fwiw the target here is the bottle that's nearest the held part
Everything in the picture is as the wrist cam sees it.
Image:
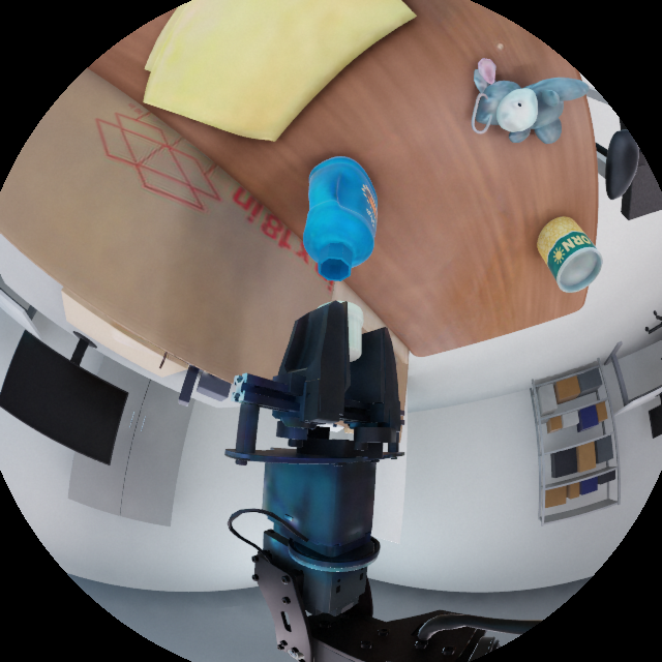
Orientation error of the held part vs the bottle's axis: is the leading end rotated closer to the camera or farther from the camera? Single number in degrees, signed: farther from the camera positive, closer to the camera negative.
-3

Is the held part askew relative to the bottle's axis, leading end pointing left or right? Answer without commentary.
left

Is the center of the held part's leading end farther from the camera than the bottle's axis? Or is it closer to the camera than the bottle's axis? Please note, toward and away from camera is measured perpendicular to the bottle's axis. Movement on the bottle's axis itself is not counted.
farther

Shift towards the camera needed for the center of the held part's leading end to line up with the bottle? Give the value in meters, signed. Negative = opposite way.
0.0041

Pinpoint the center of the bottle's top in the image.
[334, 269]

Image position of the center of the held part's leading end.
[338, 314]

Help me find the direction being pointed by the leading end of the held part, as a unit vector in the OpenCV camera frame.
[-0.02, -0.87, 0.49]

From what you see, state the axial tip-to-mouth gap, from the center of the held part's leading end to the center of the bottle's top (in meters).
0.0289

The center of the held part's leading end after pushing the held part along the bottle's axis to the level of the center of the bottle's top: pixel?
[342, 275]
